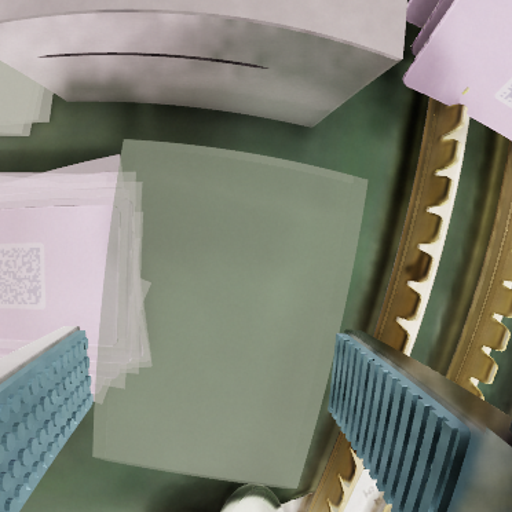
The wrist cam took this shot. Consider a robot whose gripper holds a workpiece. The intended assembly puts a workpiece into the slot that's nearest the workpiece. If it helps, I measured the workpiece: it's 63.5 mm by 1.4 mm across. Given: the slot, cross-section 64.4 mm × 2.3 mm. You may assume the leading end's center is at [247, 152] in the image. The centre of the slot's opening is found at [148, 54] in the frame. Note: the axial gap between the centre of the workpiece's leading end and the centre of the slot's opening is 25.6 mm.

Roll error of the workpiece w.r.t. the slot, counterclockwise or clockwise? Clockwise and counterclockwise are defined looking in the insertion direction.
counterclockwise

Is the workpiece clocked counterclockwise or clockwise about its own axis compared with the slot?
counterclockwise

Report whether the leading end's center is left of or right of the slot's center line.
right

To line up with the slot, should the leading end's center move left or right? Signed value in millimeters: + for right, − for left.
-29.2

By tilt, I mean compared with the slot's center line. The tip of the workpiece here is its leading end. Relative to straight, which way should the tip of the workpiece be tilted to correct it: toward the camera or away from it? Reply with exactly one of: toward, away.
toward

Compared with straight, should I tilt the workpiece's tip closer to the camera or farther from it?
Closer to the camera.

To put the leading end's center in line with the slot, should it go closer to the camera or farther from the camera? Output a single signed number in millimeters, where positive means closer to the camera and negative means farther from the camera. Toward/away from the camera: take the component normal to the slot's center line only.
-6.3

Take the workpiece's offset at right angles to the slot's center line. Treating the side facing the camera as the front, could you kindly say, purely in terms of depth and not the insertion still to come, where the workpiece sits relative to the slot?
In front of it

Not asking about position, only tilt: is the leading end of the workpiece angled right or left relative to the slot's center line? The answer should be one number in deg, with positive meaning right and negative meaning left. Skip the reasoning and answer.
0.8

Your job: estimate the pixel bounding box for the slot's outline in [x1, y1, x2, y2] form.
[37, 52, 270, 68]

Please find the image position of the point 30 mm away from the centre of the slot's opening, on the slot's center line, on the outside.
[131, 157]

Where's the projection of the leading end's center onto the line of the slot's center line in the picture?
[133, 141]

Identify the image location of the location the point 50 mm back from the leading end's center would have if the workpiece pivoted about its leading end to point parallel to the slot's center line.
[217, 338]

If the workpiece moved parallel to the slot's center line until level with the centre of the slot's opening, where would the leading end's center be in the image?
[262, 62]
